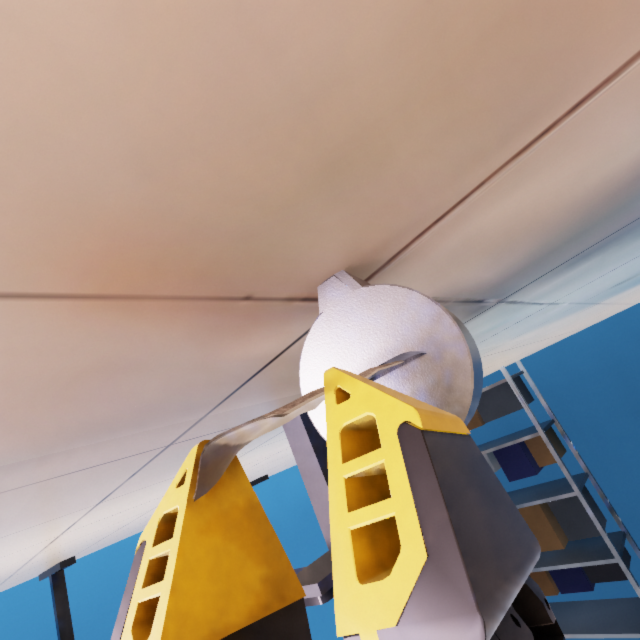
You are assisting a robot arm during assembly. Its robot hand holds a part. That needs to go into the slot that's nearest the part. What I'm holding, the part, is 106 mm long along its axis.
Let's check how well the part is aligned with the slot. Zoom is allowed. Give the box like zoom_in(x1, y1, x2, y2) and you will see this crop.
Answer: zoom_in(150, 230, 500, 580)
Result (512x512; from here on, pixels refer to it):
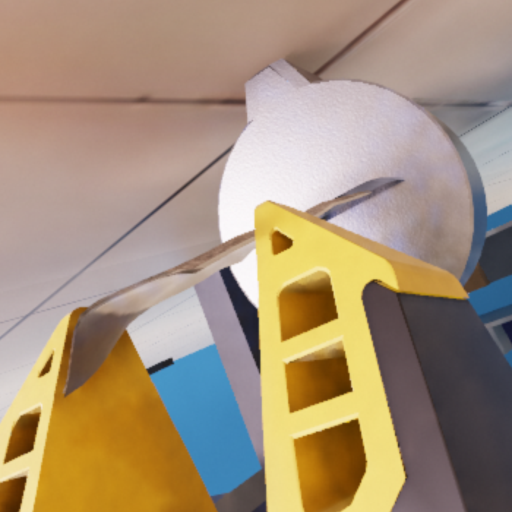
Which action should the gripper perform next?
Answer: Swing the part's back end 7.9° toward the top of the picture and 3.0° to the far side, pivoting on its leading end. Shift the part 3.8 mm toward the top of the picture and 8.0 mm to the near side. Then guide it straight in.
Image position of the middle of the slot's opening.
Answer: (330, 209)
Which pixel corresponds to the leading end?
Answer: (300, 222)
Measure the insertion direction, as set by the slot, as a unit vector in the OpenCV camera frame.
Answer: [0.49, 0.11, 0.87]
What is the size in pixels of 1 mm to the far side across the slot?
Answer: 2.6
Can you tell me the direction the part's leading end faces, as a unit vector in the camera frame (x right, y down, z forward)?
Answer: [0.43, -0.02, 0.90]
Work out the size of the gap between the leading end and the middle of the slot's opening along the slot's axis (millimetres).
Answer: 8.6 mm
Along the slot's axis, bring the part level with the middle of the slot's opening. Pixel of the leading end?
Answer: (310, 221)
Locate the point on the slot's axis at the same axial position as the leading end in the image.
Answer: (321, 210)
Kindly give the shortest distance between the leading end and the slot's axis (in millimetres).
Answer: 8.9 mm
